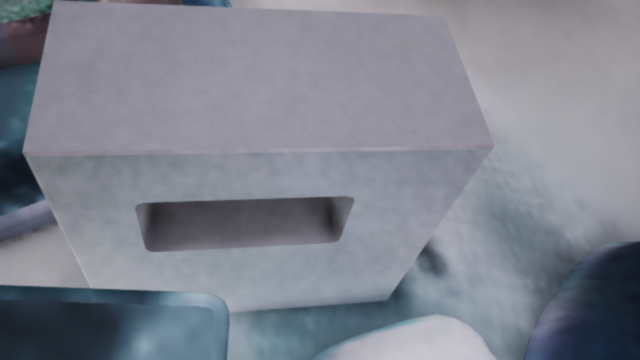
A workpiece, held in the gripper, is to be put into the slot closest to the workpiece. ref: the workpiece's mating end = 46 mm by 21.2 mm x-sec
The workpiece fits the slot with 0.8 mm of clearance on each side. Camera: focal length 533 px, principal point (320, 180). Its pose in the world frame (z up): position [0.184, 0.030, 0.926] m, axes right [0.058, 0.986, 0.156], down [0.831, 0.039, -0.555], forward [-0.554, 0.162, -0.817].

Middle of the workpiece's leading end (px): (106, 295)
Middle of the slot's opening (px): (247, 225)
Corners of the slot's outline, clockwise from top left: (133, 203), (357, 195), (338, 242), (145, 252)
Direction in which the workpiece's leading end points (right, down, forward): [0.01, -0.94, 0.34]
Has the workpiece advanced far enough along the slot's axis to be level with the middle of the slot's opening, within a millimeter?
No
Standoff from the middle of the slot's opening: 19.8 mm
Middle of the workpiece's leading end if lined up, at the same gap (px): (253, 306)
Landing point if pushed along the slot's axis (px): (113, 203)
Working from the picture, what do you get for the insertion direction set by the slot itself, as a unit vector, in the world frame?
[-1.00, -0.08, 0.00]
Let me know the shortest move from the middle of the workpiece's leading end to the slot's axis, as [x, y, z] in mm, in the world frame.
[-2.2, 27.6, -11.5]
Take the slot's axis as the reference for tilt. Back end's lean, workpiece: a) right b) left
b
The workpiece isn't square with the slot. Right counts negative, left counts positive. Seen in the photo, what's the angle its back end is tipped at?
5°
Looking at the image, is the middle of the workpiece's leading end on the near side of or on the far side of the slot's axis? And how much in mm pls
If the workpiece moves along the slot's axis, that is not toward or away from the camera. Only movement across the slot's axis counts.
10.2 mm to the near side
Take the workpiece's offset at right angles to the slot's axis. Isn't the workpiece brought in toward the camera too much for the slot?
Yes
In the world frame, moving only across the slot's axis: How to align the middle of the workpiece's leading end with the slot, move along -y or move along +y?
+y
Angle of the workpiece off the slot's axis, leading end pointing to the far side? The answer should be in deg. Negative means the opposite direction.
-15
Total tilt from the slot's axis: 15°
